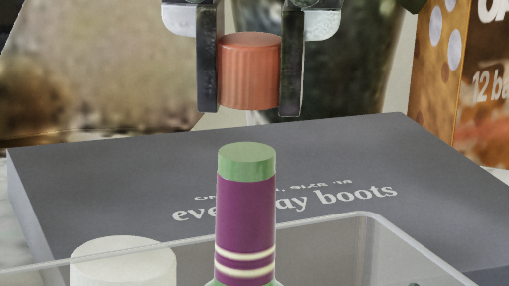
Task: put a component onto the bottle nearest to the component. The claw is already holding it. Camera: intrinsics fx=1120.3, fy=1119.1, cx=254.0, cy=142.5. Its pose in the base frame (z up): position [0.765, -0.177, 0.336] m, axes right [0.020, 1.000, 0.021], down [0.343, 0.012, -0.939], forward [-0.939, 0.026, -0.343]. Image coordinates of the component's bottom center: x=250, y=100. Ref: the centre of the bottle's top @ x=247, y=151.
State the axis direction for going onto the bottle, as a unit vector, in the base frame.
[0.00, 0.00, -1.00]
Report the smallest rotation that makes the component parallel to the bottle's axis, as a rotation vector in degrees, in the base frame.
[0, 0, 0]
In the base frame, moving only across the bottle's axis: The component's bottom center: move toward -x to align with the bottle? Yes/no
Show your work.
Move to the right ≈ -0.8 mm, along [0.02, 1.00, 0.00]
Move away from the viewer ≈ 4.1 mm, along [-1.00, 0.02, 0.00]
x: -0.8 × 0.02 + 4.1 × -1.0 = -4.1 mm
Final answer: Yes
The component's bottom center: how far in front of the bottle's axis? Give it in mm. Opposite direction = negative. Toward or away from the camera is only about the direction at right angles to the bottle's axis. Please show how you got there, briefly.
Bottom at x=250, y=100, bottle at x=247, y=151
Gap along the axis ≈ 20.4 mm
Pushed straight on, it lands at x=249, y=155
Its miss has a component of 4.1 px toward the viewer
Scale that way ≈ 0.99 px/mm
Offset = 4.1 / 0.99 = 4.1 mm
Final answer: 4.1
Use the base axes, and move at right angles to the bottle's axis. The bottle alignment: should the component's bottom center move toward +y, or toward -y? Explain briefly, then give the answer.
Move to the right ≈ -0.8 mm, along [0.02, 1.00, 0.00]
Move away from the viewer ≈ 4.1 mm, along [-1.00, 0.02, 0.00]
y: -0.8 × 1.0 + 4.1 × 0.02 = -0.7 mm
Final answer: -y
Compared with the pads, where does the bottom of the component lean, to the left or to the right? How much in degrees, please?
0°
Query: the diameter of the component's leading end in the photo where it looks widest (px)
69 px
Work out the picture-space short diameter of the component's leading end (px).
21 px
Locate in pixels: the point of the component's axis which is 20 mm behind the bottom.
x=251, y=44
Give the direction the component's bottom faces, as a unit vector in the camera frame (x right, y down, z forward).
[-0.02, 0.94, 0.34]
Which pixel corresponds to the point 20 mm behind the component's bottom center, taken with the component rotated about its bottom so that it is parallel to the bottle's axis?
x=251, y=44
